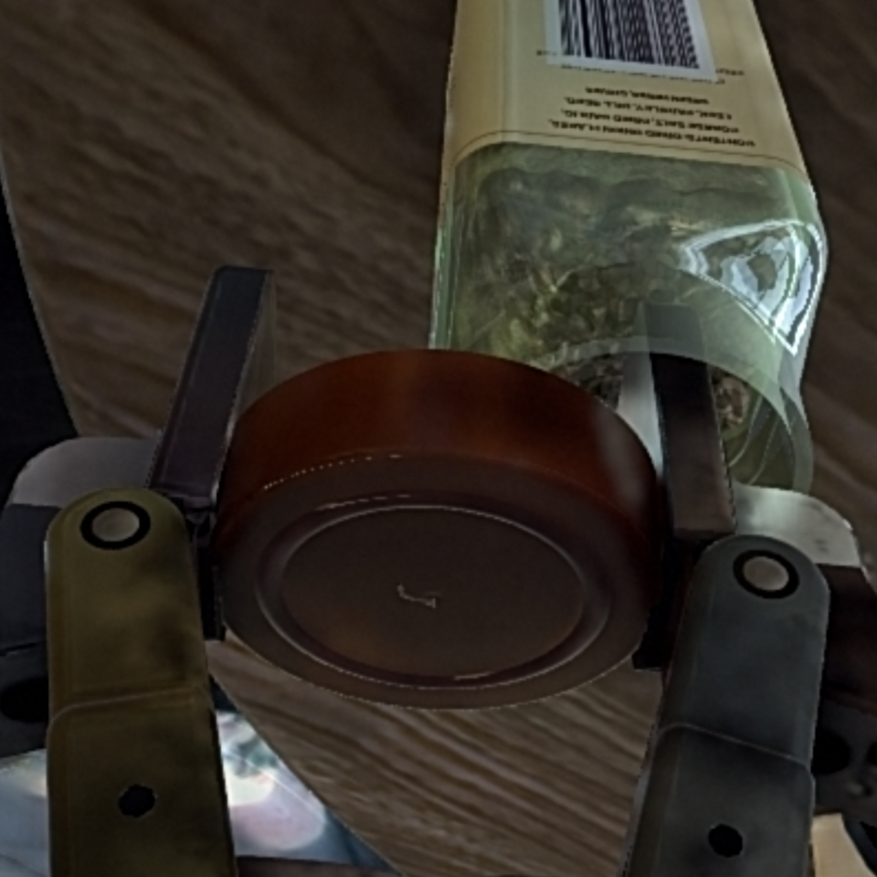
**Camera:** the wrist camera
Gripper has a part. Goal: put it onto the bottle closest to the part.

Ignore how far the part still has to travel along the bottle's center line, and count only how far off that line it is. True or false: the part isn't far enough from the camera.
True
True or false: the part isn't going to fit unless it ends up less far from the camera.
False
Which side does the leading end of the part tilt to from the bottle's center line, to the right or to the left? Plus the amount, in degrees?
1 degree right
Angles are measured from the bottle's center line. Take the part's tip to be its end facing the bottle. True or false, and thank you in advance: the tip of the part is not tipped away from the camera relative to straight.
True
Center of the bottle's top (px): [629, 479]
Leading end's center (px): [439, 497]
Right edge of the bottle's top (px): [815, 475]
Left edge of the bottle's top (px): [444, 482]
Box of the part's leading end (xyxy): [219, 347, 658, 617]
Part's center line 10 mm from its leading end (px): [434, 580]
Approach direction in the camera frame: [0.01, -0.62, 0.79]
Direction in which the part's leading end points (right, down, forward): [0.03, -0.72, 0.70]
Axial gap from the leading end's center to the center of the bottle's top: 4.2 mm
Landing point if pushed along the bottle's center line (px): [441, 469]
